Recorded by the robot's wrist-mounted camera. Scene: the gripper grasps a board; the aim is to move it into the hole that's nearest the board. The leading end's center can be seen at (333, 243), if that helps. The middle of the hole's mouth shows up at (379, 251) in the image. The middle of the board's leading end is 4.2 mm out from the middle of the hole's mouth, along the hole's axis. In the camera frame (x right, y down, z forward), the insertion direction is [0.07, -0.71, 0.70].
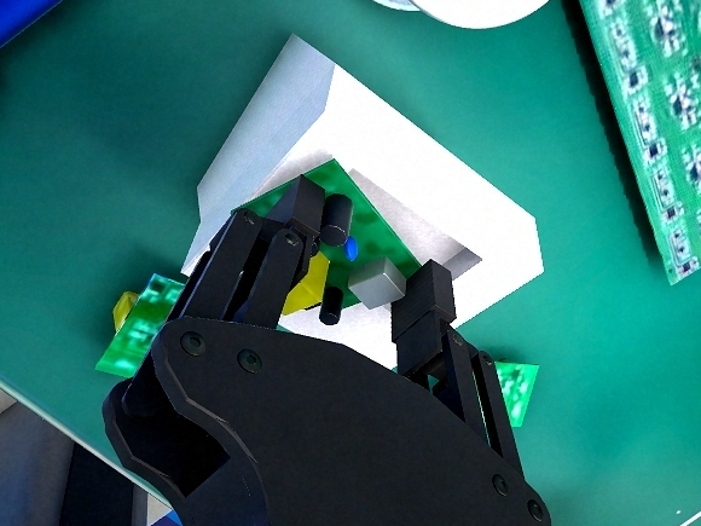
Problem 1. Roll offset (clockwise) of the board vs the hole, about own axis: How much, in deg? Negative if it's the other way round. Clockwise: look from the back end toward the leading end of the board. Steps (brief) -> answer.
Across its leading end, its midline runs from (284, 264) to (385, 220)
Matched to the hole, that would run from (297, 274) to (372, 208)
So it's rolled about 17° clockwise
Answer: 17
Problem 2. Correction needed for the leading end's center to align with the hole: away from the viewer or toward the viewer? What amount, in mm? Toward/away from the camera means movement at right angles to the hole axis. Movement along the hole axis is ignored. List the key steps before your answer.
Leading end at (333, 243), hole at (379, 251)
Gap along the axis ≈ 4.2 mm
Pushed straight in, it lands at (334, 233)
Its miss has a component of 12.3 px toward the viewer
Scale that way ≈ 2.46 px/mm
Offset = 12.3 / 2.46 = 5.0 mm
Answer: Away, 5.0 mm
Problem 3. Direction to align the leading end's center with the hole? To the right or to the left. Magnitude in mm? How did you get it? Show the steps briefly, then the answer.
Leading end at (333, 243), hole at (379, 251)
Gap along the axis ≈ 4.2 mm
Pushed straight in, it lands at (334, 233)
Its miss has a component of 46.7 px to the left
Scale that way ≈ 3.4 px/mm
Offset = 46.7 / 3.4 = 13.7 mm
Answer: Right, 13.7 mm
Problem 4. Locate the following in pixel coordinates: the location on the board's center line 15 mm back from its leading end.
(325, 281)
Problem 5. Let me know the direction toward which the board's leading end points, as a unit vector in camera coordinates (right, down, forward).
[0.09, -0.71, 0.70]
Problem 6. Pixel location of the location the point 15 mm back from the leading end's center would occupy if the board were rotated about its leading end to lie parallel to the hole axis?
(326, 281)
